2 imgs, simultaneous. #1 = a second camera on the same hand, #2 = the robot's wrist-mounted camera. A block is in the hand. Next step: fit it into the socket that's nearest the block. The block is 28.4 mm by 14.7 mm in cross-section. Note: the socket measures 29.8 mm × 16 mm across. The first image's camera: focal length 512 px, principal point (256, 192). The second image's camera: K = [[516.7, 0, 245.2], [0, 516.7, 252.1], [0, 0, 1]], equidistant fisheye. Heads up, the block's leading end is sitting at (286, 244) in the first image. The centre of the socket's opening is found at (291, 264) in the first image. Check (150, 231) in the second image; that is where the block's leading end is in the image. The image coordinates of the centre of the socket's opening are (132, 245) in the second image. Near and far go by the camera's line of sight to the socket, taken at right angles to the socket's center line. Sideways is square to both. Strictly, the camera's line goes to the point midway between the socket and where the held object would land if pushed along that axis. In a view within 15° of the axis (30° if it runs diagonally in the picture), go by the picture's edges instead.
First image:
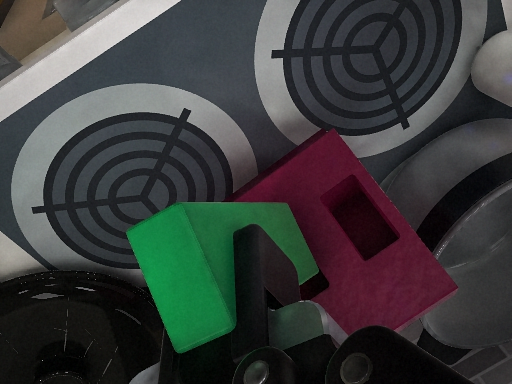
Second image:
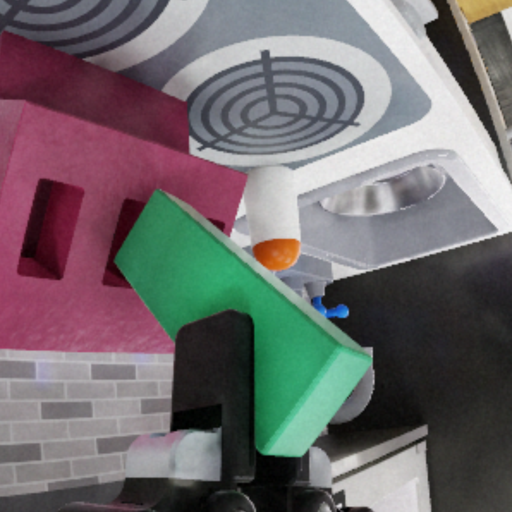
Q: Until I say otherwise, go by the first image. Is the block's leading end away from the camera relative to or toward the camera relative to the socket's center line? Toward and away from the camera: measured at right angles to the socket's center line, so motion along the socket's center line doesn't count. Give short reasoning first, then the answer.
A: The first image: leading end at (286, 244), socket at (291, 264)
The second image: leading end at (150, 231), socket at (132, 245)
Let g be the gap along the axis, d the offset away from the first image's camera, and s the offset downward in the first image
s ≈ -5.6 mm
In the first image it looks 4.6 mm out along the axis: 0.28 g + 0.96 d + 0.05 s = 4.6
In the second image it looks 3.4 mm out along the axis: 0.58 g - 0.54 d - 0.61 s = 3.4
Solving: g = 3.7 mm, d = 4.0 mm
=> away
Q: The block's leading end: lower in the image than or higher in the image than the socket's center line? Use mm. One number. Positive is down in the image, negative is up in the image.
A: -5.6
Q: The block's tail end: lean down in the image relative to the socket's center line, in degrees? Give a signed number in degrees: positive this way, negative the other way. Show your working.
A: Leading end at (286, 244)
50 mm back along its center line: (241, 258)
If it were straight, that would be at (239, 216)
The difference has a component of 35.9 px down in the image
At about 3.6 px/mm, that's 35.9 / 3.6 = 10.0 mm
Its tail end leans asin(10.0 / 50) = 12° that way, so its leading end points up in the image
=> 12
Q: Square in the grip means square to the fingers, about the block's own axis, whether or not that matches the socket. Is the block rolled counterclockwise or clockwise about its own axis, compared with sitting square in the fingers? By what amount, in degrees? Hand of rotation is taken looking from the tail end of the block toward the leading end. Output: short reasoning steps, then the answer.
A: Across its leading end, its midline runs from (270, 209) to (303, 279)
Square in the fingers, that would run from (269, 210) to (303, 279)
So it's rolled about 1° clockwise
=> clockwise, 1 degree
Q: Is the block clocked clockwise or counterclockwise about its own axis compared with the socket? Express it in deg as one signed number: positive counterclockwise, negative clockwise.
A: -11
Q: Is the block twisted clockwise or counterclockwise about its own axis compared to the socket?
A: clockwise
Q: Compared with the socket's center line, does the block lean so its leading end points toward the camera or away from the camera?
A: away
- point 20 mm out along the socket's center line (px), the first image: (275, 256)
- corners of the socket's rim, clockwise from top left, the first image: (253, 244), (287, 219), (331, 285), (294, 310)
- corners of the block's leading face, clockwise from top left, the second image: (155, 185), (189, 203), (146, 274), (111, 260)
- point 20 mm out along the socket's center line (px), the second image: (166, 262)
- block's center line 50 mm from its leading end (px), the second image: (225, 310)
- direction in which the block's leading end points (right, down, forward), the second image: [-0.52, -0.43, 0.73]
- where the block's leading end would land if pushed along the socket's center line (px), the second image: (144, 229)
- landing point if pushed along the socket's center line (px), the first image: (289, 245)
